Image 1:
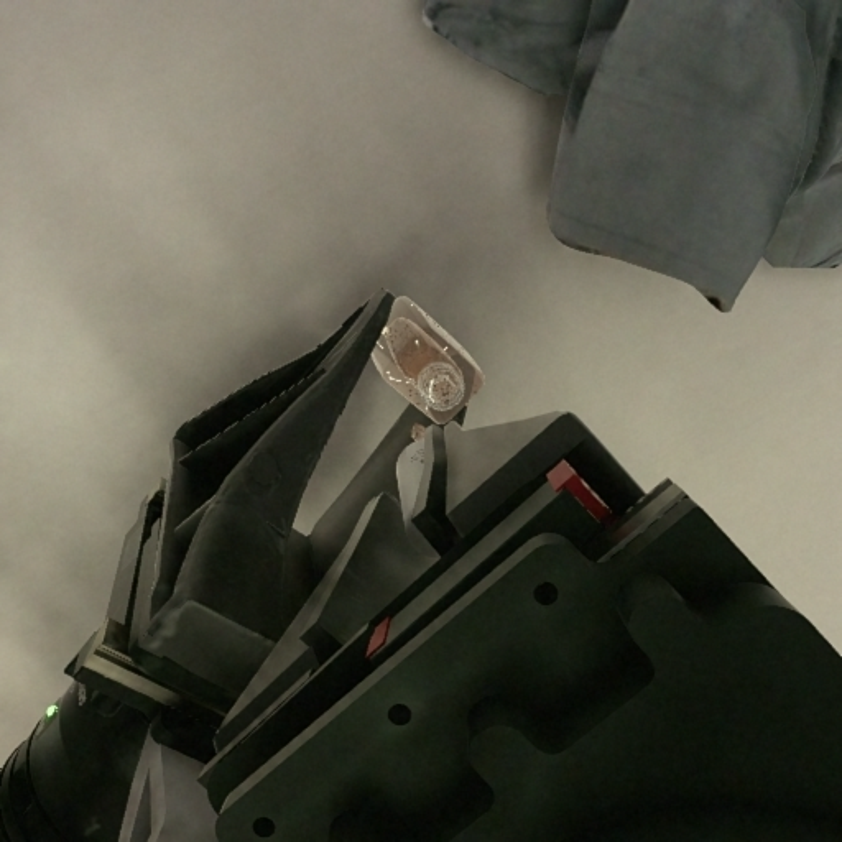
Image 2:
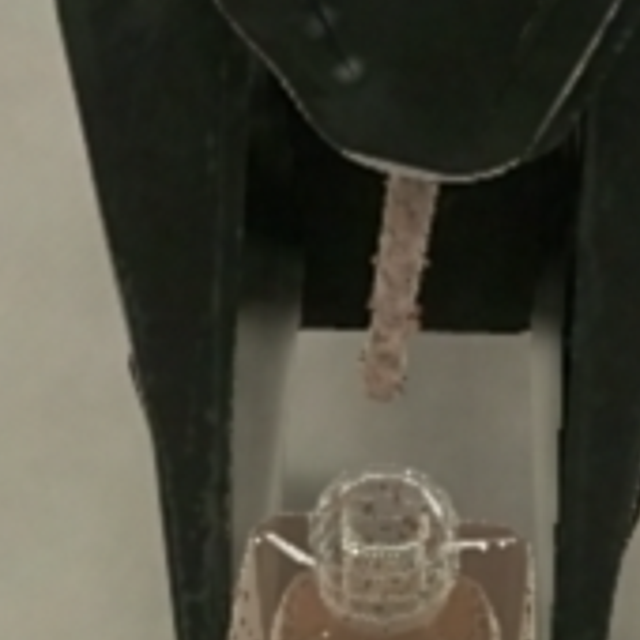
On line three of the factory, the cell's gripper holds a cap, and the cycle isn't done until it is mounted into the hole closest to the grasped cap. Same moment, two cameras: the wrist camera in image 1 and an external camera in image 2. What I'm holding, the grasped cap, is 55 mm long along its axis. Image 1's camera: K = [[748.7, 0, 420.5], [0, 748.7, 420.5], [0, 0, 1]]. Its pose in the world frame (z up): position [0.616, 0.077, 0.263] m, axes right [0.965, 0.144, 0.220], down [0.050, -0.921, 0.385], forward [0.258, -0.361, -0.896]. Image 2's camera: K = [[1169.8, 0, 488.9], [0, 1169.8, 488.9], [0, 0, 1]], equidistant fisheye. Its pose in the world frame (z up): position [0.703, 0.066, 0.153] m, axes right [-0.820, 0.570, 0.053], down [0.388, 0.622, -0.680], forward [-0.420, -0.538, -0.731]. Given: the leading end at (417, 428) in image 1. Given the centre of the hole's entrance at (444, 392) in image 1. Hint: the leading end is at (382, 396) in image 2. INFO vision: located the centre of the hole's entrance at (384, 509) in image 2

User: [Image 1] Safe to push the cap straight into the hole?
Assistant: No. Tilt the cap's rear end 7 deg right and 3 deg down in the image, pivoting on its leading end. Move the cap 7 mm right and 9 mm up in the image. Then push it straight in.

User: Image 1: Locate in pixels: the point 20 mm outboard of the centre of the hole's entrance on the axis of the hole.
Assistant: (464, 421)

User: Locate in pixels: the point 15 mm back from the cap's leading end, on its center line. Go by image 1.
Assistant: (422, 450)

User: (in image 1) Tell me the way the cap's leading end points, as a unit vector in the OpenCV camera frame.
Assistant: [-0.09, -0.35, 0.93]

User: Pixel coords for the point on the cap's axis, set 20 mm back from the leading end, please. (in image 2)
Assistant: (416, 191)

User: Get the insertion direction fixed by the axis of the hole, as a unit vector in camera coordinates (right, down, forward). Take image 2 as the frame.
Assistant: [-0.05, 0.68, 0.73]

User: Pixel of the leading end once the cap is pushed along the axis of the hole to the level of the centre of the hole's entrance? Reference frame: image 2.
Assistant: (382, 404)

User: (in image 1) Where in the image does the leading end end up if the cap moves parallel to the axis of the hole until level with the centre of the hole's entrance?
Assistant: (416, 426)
